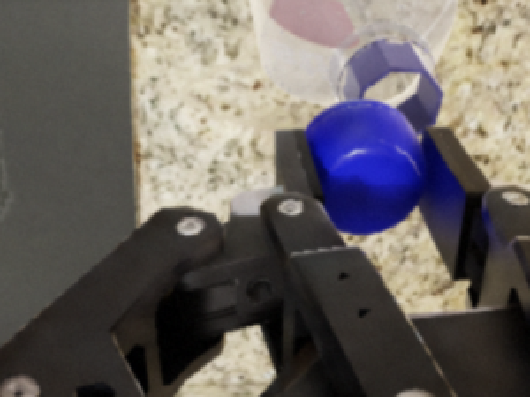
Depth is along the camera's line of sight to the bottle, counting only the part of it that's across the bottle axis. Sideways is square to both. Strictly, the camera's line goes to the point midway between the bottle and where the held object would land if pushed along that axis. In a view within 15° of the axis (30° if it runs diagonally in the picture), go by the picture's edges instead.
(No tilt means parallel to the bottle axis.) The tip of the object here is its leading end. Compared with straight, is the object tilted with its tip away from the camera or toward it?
It's tilted with its tip away from the camera.

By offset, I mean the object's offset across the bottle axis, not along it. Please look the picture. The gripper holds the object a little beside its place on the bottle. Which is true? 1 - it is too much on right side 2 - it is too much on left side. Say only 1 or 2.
2

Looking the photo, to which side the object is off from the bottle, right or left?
Left
